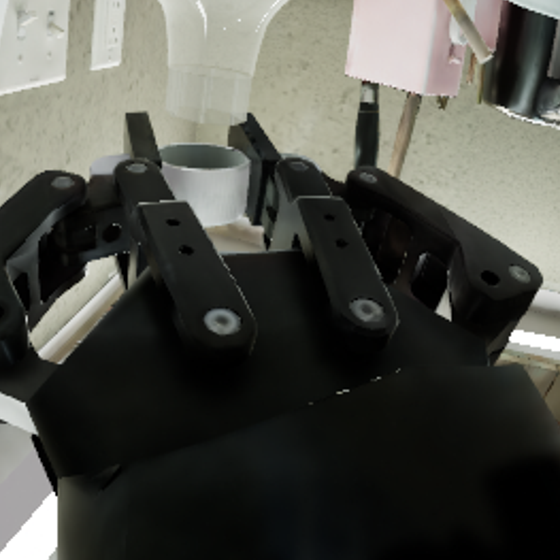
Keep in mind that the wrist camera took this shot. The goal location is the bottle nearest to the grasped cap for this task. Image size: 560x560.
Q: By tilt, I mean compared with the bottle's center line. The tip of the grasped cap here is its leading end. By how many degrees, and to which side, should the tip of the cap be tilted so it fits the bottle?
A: 4° to the right
